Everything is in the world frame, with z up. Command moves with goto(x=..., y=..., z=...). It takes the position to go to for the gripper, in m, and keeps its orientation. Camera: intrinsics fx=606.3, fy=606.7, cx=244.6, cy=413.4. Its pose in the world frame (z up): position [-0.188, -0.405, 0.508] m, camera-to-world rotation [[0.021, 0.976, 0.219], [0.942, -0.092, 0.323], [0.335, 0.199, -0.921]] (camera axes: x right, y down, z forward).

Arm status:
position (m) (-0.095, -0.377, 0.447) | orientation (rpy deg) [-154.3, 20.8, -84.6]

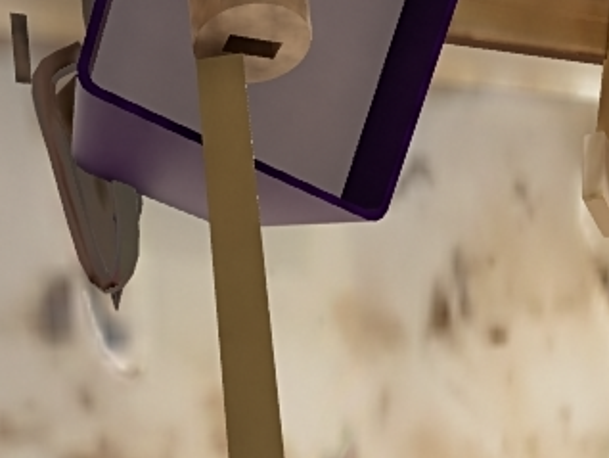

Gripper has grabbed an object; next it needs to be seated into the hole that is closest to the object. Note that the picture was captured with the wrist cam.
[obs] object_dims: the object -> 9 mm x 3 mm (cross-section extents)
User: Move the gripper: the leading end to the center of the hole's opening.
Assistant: goto(x=-0.098, y=-0.371, z=0.449)
